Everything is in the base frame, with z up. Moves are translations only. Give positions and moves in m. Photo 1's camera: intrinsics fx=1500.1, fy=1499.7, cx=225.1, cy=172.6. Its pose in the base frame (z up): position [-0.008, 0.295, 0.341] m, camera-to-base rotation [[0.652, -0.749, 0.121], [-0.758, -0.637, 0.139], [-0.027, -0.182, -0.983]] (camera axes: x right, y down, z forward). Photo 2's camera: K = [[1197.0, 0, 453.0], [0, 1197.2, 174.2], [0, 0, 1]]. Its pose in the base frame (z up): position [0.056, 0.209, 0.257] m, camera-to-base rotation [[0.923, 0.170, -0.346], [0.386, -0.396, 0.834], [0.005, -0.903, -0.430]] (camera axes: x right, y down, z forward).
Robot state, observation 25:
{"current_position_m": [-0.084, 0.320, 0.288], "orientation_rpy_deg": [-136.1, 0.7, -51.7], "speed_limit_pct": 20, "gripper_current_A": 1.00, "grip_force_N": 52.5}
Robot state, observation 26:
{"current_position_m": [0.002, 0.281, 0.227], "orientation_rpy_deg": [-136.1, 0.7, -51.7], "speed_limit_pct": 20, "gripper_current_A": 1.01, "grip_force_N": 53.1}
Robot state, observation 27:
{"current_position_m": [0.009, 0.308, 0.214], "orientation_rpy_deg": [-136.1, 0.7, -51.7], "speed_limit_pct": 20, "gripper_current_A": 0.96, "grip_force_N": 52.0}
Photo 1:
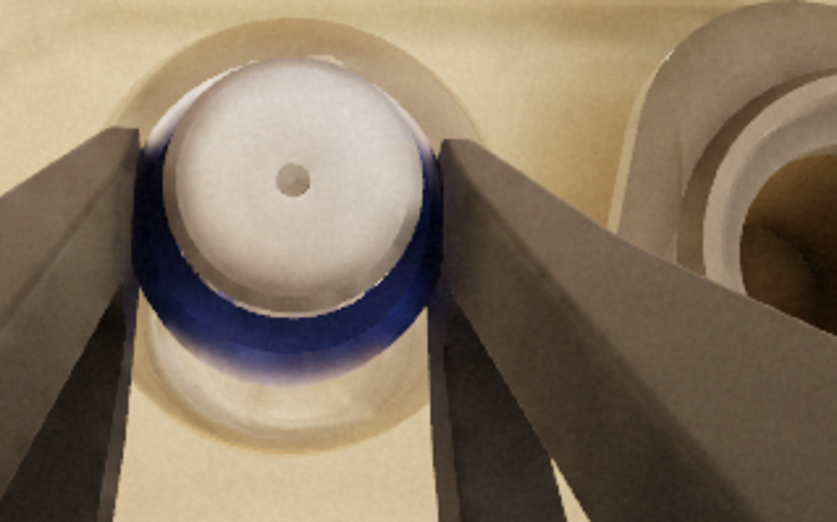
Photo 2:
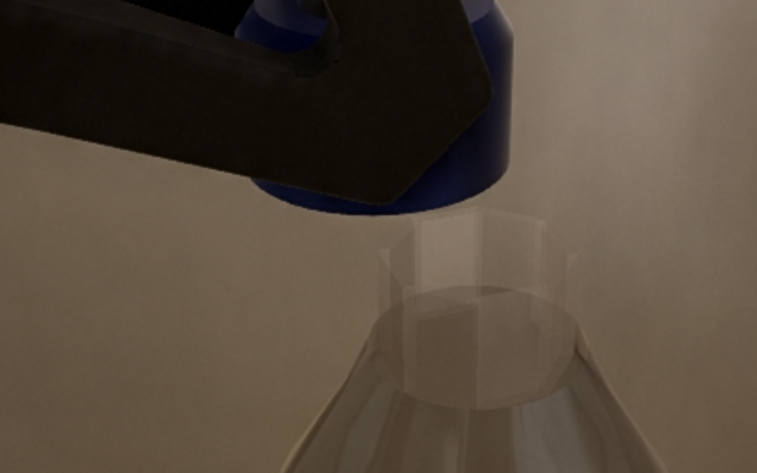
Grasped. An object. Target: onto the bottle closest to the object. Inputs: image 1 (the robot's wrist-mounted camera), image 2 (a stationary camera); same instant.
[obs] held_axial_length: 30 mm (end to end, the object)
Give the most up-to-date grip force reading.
52.0 N
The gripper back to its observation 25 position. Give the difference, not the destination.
[-0.093, 0.012, 0.074]
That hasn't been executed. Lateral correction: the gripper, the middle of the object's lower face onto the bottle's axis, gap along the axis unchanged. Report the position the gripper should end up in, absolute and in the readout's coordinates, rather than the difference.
[0.018, 0.313, 0.214]
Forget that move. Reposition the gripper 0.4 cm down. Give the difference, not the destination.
[0.000, 0.000, -0.004]
